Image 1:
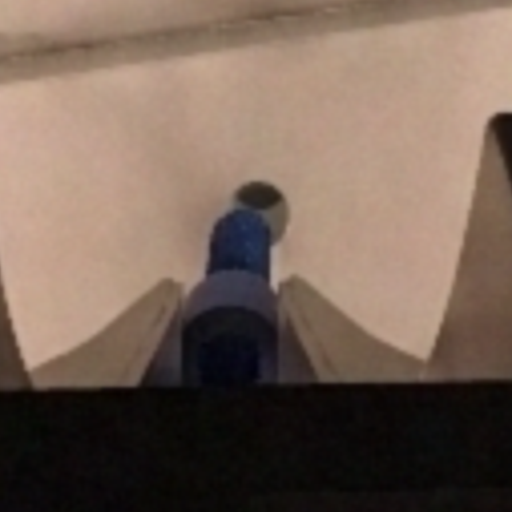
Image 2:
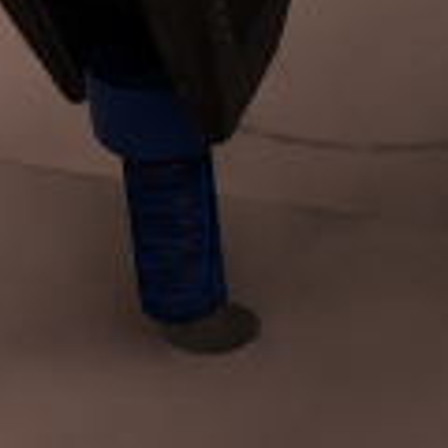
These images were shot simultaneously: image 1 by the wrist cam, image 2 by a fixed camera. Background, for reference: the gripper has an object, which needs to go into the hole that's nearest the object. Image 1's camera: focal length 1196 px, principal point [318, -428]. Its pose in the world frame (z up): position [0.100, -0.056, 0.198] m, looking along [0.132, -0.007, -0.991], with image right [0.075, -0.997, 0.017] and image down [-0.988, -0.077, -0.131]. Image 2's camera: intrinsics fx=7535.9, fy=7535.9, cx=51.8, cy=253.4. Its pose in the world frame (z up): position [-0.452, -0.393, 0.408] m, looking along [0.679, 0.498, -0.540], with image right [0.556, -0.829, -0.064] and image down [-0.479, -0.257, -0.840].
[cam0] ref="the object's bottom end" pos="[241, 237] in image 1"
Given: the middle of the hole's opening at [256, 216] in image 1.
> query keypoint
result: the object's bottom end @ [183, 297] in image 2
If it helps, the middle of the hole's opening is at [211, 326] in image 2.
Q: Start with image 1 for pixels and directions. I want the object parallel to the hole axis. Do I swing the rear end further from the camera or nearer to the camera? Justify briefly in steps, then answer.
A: Leading end at [241, 237]
20 mm back along its center line: [232, 321]
If it were straight, that would be at [233, 307]
The difference has a component of 14.0 px further from the camera
At about 8.92 px/mm, that's 14.0 / 8.92 = 1.6 mm
Its rear end leans asin(1.6 / 20) = 5° that way, so its leading end points nearer to the camera
Final answer: nearer
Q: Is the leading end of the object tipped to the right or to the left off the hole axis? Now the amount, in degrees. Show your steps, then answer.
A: Leading end at [241, 237]
20 mm back along its center line: [232, 321]
If it were straight, that would be at [233, 307]
The difference has a component of 0.0 px to the left
At about 8.31 px/mm, that's 0.0 / 8.31 = 0.0 mm
Its rear end leans asin(0.0 / 20) = 0° that way
Final answer: 0°
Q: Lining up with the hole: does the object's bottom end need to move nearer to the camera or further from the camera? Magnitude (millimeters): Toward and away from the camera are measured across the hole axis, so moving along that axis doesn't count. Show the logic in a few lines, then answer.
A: Image 1: leading end at [241, 237], hole at [256, 216]
Image 2: leading end at [183, 297], hole at [211, 326]
Let g be the gap along the axis, d the offset away from image 1's camera, and s the offset to the right in image 1
s ≈ -1.8 mm
In image 1 it looks 2.7 mm out along the axis: 0.36 g + 0.93 d + 0.01 s = 2.7
In image 2 it looks 2.9 mm out along the axis: 0.84 g - 0.44 d - 0.32 s = 2.9
Solving: g = 3.6 mm, d = 1.5 mm
Final answer: nearer, 1.5 mm
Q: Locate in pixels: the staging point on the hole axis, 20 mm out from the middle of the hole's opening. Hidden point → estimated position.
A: [251, 281]
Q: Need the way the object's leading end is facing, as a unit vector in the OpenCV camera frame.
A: [-0.01, 0.05, 1.00]
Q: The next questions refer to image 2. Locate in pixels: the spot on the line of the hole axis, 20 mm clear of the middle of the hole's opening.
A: [199, 145]
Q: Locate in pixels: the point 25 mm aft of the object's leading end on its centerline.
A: [156, 79]
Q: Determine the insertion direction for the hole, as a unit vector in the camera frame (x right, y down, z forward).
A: [0.06, 0.84, 0.54]
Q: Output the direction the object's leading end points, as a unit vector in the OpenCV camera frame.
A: [0.11, 0.80, 0.59]
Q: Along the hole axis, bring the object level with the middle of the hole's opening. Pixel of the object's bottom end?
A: [185, 329]
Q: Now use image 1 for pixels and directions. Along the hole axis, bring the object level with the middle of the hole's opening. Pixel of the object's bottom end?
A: [242, 226]
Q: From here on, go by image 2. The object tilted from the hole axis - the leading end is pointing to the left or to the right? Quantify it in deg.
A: right, 3°
